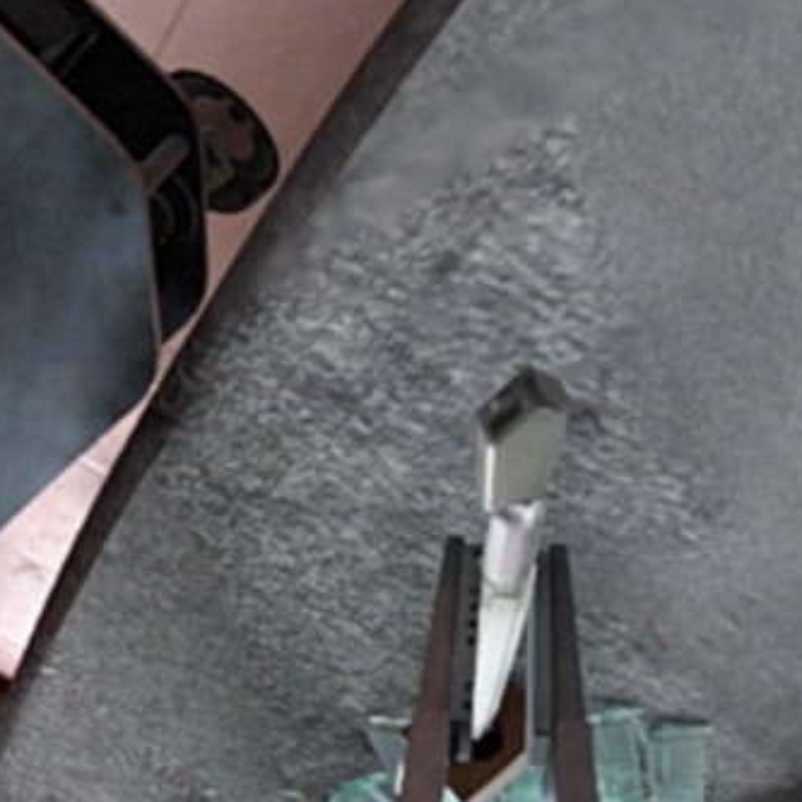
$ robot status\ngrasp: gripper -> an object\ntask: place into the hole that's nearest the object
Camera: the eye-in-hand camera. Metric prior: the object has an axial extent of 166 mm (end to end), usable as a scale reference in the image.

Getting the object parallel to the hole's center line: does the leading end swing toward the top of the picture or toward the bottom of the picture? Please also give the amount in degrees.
up, 6°
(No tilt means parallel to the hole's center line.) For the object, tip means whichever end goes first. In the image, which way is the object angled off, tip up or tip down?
Tip down
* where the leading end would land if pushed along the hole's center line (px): x=473, y=729
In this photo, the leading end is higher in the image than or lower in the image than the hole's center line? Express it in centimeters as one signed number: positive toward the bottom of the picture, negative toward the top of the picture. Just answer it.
-0.2
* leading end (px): x=473, y=728
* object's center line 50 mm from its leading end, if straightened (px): x=465, y=696
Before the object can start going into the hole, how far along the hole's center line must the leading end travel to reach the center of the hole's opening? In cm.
Can't tell exactly when looking along the axis: probably 0 to 0.5 cm. A side view would settle it.
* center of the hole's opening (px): x=478, y=735
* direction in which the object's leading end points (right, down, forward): [-0.07, 0.46, 0.88]
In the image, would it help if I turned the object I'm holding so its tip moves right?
Yes
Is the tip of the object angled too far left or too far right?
Too far left
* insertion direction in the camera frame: [0.02, 0.36, 0.93]
